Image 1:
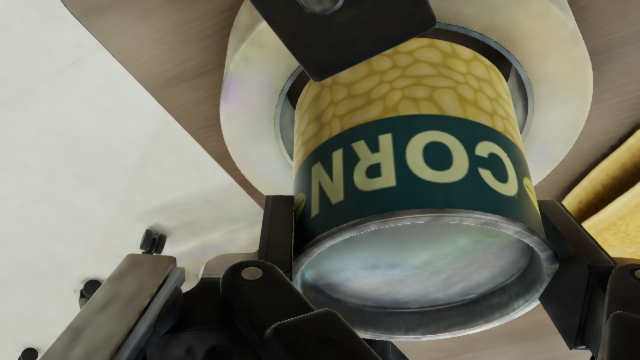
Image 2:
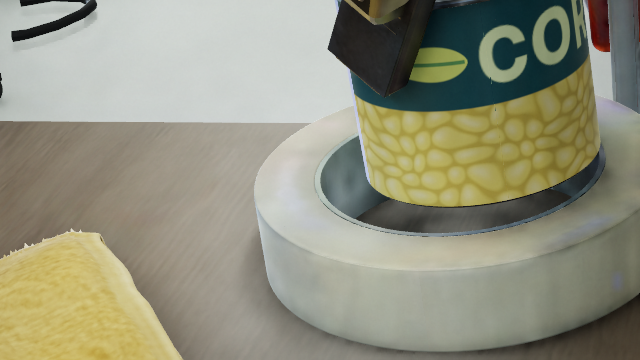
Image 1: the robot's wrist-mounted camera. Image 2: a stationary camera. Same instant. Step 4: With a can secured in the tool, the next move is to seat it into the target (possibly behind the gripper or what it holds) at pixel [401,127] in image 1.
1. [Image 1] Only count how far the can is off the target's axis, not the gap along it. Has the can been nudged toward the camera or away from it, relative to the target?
Toward it

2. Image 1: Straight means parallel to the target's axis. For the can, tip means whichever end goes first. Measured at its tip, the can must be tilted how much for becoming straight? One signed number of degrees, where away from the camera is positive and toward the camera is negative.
+4°

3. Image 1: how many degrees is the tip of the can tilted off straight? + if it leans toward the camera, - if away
+4°
